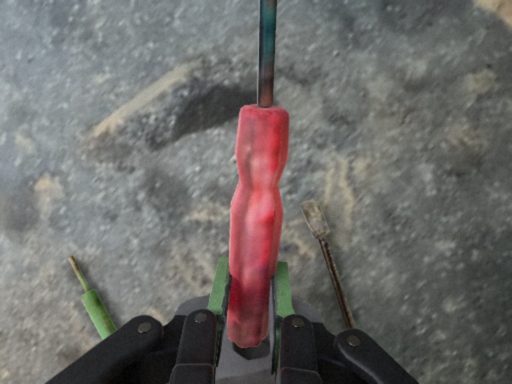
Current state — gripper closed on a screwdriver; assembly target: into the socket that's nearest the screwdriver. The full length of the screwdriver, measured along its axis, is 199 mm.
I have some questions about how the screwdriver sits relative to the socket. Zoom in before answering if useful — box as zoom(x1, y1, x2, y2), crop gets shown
zoom(120, 144, 360, 384)
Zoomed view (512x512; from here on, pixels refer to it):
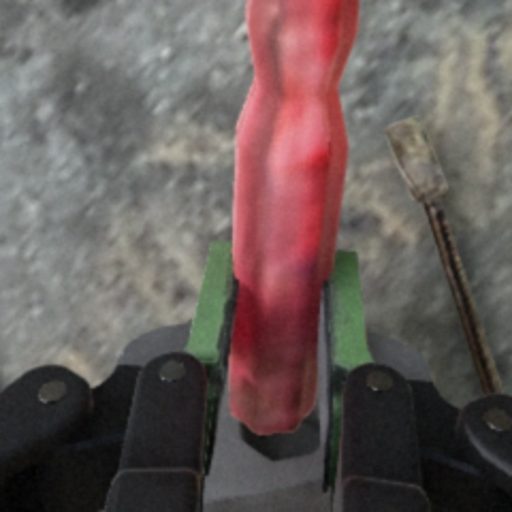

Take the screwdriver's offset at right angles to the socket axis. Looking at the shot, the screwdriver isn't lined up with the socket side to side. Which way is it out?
Left

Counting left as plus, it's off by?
4 mm

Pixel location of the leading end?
(271, 399)

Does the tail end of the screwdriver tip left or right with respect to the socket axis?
right

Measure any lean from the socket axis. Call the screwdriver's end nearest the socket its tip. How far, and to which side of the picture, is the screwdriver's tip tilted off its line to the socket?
8° to the left

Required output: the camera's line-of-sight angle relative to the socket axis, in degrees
34 deg

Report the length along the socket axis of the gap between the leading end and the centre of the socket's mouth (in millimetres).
20 mm

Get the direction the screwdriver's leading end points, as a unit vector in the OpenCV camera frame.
[-0.06, 0.90, 0.44]

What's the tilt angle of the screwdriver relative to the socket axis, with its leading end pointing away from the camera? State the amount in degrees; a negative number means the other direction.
-2

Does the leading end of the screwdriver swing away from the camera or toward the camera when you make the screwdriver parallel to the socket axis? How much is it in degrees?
away, 2 deg

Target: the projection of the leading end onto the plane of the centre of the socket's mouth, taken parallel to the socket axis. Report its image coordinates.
(278, 444)

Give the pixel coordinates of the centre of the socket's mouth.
(285, 410)

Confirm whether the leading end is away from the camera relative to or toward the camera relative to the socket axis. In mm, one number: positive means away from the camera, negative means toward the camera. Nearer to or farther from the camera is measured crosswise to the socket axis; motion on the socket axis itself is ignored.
-10

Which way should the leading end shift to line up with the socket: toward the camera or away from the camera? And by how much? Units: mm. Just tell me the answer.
away, 10 mm

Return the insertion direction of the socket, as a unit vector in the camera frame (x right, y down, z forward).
[0.08, 0.87, 0.49]

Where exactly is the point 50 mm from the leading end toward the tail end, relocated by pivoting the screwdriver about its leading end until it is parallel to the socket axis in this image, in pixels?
(250, 260)
